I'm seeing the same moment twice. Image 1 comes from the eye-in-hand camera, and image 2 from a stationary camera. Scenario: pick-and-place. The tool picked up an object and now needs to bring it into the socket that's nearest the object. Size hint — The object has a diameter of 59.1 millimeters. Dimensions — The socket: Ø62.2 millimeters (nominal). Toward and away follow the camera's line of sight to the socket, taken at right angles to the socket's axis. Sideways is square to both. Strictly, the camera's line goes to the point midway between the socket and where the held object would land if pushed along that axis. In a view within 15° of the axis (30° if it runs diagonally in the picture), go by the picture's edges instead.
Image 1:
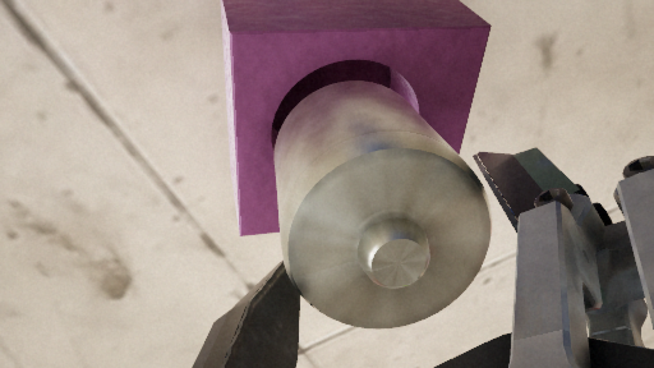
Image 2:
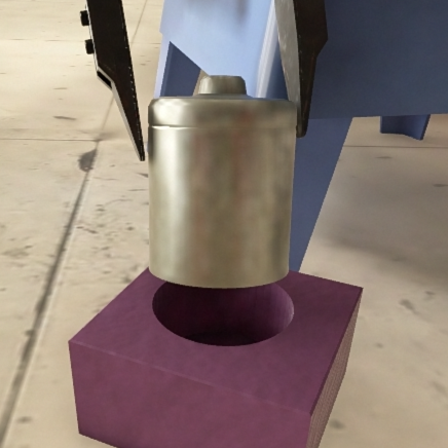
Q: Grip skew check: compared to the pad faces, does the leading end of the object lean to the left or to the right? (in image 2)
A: left

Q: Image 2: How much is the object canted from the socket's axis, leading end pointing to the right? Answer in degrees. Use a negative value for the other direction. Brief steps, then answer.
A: Leading end at (218, 268)
50 mm back along its center line: (221, 147)
If it were straight, that would be at (224, 153)
The difference has a component of 3.7 px to the left
At about 2.57 px/mm, that's 3.7 / 2.57 = 1.4 mm
Its rear end leans asin(1.4 / 50) = 2° that way, so its leading end points to the right
=> 2

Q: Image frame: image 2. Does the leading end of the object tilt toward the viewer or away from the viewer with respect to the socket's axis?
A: toward

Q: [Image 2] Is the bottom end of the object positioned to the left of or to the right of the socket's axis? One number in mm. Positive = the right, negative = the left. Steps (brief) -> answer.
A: Leading end at (218, 268), socket at (222, 303)
Gap along the axis ≈ 17.5 mm
Pushed straight in, it lands at (216, 302)
Its miss has a component of 6.3 px to the left
Scale that way ≈ 2.27 px/mm
Offset = 6.3 / 2.27 = 2.8 mm
=> -2.8
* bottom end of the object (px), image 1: (351, 156)
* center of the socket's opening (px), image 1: (347, 131)
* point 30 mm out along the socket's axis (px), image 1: (367, 173)
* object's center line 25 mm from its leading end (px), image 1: (363, 182)
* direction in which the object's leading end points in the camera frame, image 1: [-0.11, -0.40, 0.91]
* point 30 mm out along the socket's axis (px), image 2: (226, 242)
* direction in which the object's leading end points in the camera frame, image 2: [-0.02, 0.95, 0.31]
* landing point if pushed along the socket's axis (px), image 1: (340, 133)
